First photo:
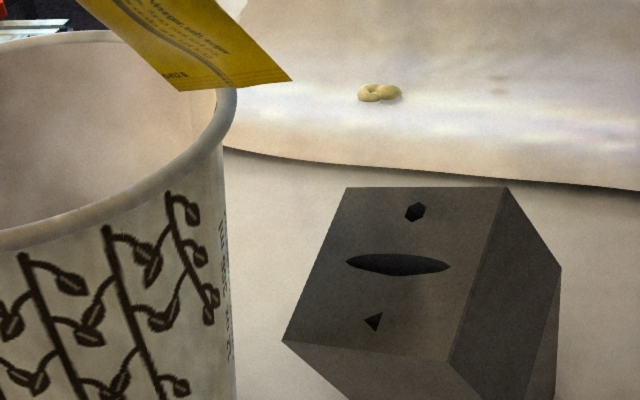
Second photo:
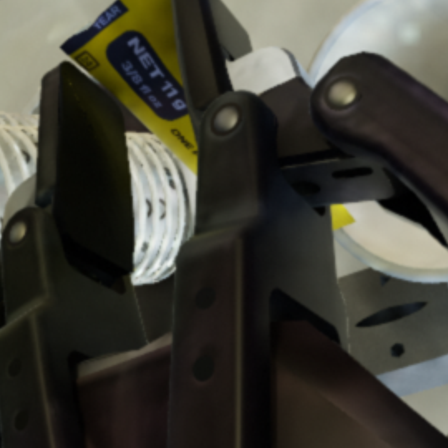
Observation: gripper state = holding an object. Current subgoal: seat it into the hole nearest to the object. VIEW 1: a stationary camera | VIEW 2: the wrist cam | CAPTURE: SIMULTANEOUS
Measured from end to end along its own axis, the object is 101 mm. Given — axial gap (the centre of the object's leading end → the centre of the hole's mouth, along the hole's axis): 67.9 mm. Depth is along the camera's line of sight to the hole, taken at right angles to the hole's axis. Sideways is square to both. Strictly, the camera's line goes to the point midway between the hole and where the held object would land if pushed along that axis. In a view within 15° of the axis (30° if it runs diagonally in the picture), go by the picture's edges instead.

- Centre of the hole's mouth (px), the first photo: [395, 264]
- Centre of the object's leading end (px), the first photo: [233, 88]
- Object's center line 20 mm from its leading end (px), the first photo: [163, 20]
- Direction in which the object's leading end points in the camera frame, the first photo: [0.54, 0.50, 0.68]
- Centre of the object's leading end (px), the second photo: [312, 237]
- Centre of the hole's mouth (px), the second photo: [390, 314]
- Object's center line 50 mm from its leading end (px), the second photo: [227, 142]
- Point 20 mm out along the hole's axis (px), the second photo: [373, 296]
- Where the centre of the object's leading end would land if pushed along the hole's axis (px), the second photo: [383, 310]
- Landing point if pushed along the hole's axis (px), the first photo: [400, 274]

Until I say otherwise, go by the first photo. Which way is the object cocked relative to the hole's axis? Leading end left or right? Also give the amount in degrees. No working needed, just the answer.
Right, 3.3°

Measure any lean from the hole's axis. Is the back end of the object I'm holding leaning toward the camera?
Yes.
